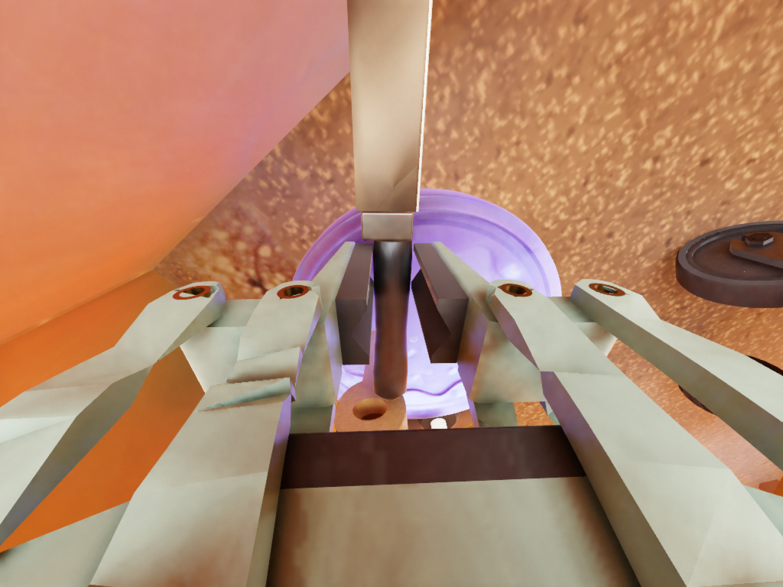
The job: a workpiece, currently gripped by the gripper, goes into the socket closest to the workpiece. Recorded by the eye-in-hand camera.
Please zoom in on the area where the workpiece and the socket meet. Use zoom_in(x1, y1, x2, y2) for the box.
zoom_in(280, 290, 450, 460)
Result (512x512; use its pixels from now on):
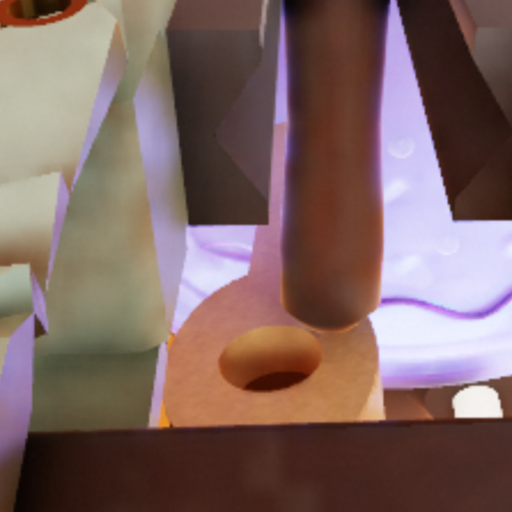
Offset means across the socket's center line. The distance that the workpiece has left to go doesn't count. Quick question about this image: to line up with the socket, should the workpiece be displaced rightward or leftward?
It should be displaced leftward.
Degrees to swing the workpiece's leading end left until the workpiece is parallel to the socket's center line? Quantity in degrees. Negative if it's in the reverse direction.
-6
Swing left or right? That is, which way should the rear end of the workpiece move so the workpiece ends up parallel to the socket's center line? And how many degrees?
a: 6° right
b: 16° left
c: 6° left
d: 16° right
c
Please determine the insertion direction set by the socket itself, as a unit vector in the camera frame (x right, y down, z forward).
[0.08, 0.86, 0.51]
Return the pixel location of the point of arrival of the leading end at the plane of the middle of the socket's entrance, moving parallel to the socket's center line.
x=331, y=328
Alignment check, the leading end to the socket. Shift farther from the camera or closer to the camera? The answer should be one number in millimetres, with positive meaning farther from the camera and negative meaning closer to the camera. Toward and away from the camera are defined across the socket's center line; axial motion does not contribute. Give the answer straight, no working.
-3
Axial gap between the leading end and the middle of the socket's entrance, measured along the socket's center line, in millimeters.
3 mm
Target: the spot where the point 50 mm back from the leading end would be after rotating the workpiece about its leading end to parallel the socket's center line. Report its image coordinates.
x=303, y=123
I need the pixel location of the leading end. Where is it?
x=330, y=320
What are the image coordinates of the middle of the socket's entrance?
x=270, y=357
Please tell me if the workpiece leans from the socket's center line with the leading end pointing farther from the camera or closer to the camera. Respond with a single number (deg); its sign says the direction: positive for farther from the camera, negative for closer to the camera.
-2
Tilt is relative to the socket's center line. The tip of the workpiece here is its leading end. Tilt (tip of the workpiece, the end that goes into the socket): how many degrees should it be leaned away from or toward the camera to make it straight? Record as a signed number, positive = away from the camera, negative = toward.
2°
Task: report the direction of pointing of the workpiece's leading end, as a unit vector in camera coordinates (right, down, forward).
[-0.02, 0.89, 0.46]
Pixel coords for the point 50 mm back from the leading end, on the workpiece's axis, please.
x=334, y=111
